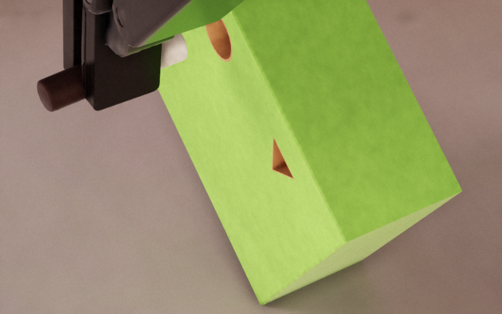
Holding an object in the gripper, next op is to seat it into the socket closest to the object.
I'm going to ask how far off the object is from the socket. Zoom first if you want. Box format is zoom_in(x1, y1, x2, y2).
zoom_in(130, 0, 240, 110)
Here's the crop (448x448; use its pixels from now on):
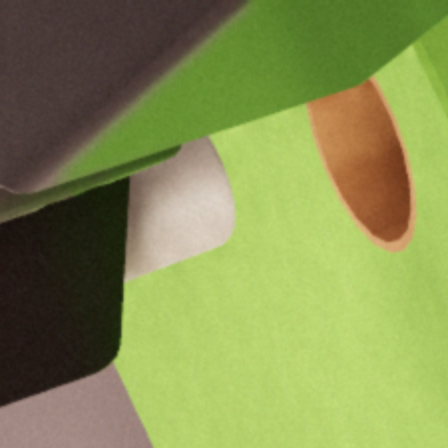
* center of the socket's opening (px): [359, 143]
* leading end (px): [205, 177]
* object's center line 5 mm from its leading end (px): [144, 200]
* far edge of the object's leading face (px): [181, 186]
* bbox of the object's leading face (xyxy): [171, 112, 239, 242]
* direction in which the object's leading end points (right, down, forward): [0.85, -0.36, 0.38]
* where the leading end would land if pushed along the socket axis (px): [363, 118]
